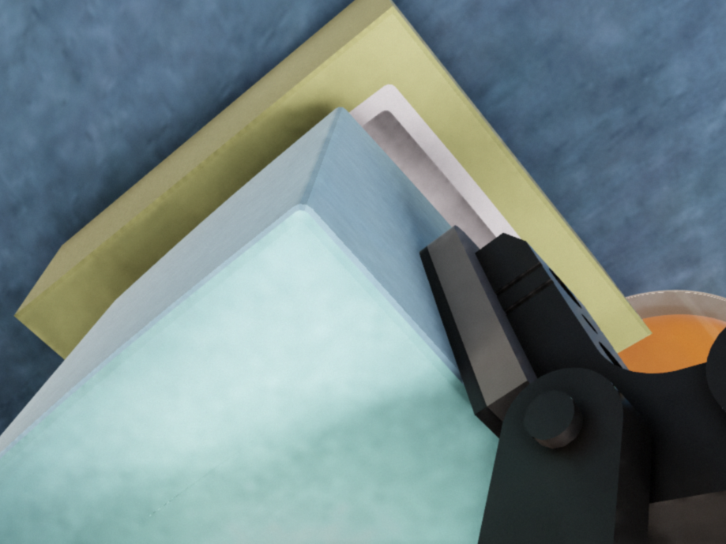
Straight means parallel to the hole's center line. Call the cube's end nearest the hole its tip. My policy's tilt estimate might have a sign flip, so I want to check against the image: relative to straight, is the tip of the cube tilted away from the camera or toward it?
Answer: The tip is tilted away from the camera.

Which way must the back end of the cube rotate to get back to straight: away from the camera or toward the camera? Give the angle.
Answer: Away from the camera, 8°

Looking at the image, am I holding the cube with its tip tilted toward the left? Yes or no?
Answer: No

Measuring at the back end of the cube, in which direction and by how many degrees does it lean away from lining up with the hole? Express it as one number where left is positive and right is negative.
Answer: +5°

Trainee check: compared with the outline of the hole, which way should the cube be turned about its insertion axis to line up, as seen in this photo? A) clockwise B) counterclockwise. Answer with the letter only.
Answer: A

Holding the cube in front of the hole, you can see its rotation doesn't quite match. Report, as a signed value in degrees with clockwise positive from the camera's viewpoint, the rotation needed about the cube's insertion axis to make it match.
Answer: +2 degrees

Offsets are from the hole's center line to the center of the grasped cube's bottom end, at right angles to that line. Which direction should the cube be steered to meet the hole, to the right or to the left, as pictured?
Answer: It should be steered to the right.

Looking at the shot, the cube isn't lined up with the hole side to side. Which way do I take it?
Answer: Right

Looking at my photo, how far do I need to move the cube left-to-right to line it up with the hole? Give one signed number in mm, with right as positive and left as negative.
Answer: +8.1 mm

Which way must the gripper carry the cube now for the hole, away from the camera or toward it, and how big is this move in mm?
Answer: Away from the camera, 6.8 mm.

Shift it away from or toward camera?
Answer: Away
